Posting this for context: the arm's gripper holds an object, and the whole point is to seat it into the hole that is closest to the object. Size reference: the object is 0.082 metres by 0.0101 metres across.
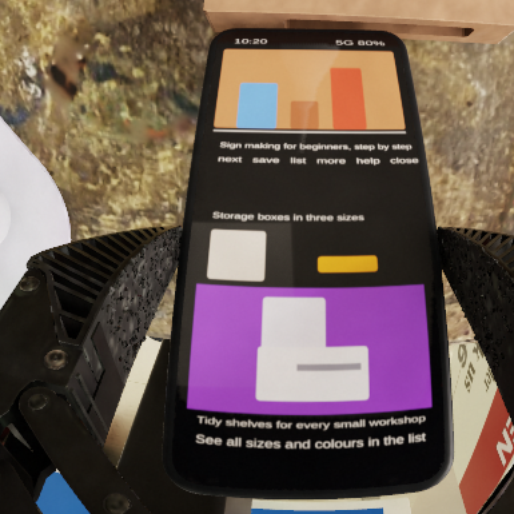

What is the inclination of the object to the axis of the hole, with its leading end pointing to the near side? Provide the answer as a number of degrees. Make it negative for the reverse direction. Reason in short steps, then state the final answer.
If it were straight, the object would be seen about 70° from end-on
It's seen about 46° from end-on
Its tail end leans 70 - 46 = 24° to the near side, so its leading end points to the far side
Answer: -24
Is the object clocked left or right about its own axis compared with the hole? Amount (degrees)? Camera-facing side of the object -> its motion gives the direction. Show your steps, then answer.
Across its leading end, its midline runs from x=225, y=33 to x=390, y=36
Matched to the hole, that would run from x=225, y=33 to x=390, y=36
So it's rolled about 0°
Answer: 0°
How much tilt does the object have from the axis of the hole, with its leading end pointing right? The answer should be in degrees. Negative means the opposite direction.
-4
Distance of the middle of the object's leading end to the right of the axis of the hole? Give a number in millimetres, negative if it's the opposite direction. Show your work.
Leading end at x=308, y=34, hole at x=381, y=27
Gap along the axis ≈ 3.7 mm
Pushed straight in, it lands at x=308, y=26
Its miss has a component of 73.3 px left
Scale that way ≈ 2.33 px/mm
Offset = 73.3 / 2.33 = 31.5 mm
Answer: -31.5
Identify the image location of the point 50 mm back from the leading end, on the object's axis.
x=309, y=135
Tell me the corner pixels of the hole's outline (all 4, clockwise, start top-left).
x=284, y=18, x=476, y=28, x=467, y=37, x=284, y=28
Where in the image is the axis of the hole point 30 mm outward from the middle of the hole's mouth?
x=382, y=96
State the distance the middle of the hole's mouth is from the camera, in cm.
20.0 cm
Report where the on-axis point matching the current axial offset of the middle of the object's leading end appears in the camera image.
x=381, y=35
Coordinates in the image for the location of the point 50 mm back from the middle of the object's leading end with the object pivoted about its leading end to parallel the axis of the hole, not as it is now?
x=305, y=152
